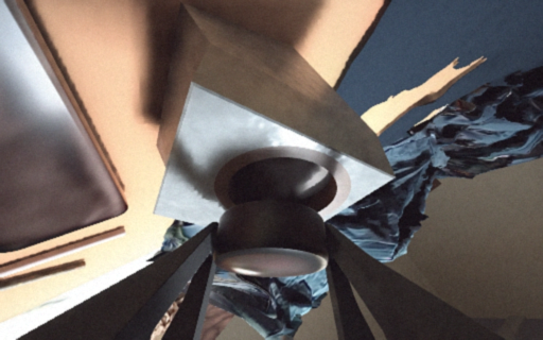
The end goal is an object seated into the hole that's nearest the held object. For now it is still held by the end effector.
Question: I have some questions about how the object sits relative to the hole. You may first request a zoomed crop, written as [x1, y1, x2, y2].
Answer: [140, 110, 370, 340]
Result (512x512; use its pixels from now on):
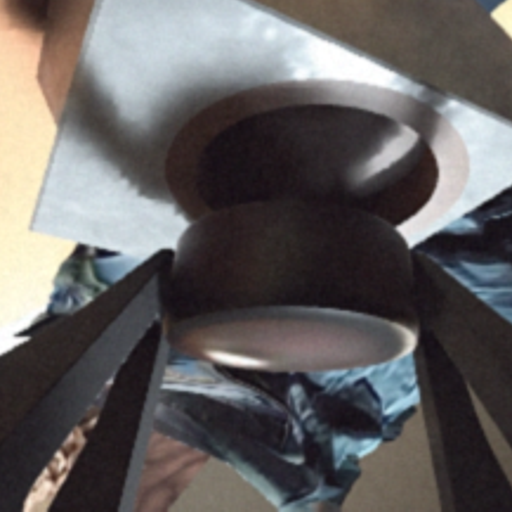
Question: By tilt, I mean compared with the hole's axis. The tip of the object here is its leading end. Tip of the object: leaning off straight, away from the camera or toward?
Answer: Toward
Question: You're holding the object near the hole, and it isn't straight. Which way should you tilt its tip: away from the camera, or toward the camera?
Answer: away
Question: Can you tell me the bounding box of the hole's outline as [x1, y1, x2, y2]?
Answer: [194, 104, 438, 244]
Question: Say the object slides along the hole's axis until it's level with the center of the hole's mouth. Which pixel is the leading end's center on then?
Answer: (293, 217)
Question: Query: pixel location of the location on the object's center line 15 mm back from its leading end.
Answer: (291, 321)
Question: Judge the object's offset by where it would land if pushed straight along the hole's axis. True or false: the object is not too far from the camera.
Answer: False
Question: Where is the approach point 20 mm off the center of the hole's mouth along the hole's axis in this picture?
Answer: (317, 270)
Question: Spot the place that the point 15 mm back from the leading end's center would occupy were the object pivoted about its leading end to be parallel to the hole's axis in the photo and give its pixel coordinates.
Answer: (291, 319)
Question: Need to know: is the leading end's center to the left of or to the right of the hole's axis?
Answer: Left
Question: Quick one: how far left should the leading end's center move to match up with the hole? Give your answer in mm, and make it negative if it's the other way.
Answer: -5.3
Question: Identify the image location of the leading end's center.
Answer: (292, 255)
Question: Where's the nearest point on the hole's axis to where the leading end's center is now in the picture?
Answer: (316, 227)
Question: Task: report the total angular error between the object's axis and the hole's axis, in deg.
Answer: 4
